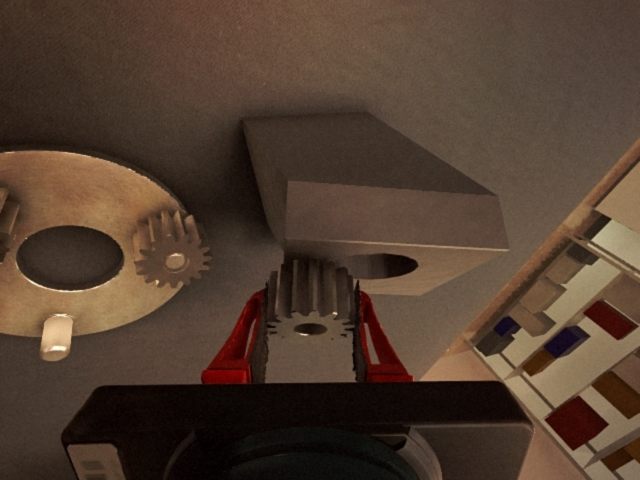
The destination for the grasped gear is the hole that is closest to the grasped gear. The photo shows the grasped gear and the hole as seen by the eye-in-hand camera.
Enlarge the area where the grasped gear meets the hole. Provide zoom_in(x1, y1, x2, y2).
zoom_in(200, 50, 530, 380)
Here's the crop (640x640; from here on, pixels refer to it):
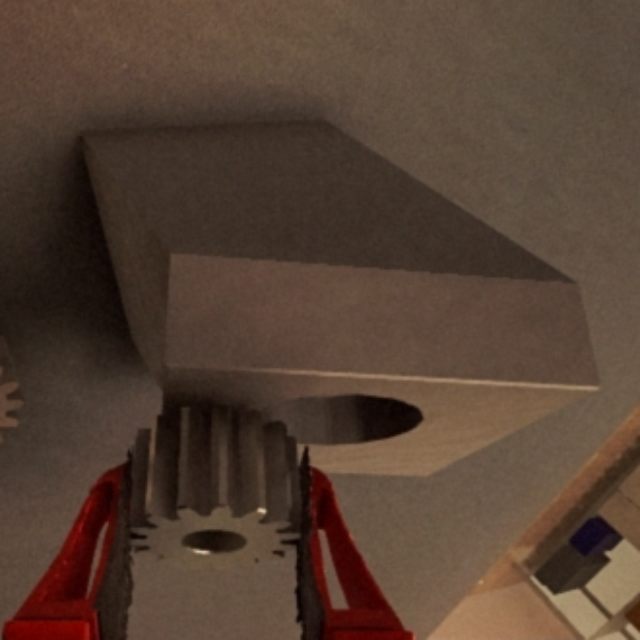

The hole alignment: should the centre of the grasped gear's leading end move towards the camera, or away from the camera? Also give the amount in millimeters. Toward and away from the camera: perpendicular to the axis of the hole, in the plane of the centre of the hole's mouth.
2.6 mm away

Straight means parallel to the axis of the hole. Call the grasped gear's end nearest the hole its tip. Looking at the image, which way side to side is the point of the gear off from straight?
Left

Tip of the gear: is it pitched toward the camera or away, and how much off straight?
Away, 14°

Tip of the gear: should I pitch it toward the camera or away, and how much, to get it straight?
Toward, 14°
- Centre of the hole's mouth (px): (333, 422)
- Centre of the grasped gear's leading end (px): (214, 446)
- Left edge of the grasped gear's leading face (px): (133, 449)
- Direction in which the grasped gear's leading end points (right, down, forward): [-0.01, -0.81, 0.58]
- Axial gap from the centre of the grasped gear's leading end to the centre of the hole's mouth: 7.0 mm
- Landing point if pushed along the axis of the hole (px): (215, 421)
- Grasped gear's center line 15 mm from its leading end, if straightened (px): (213, 505)
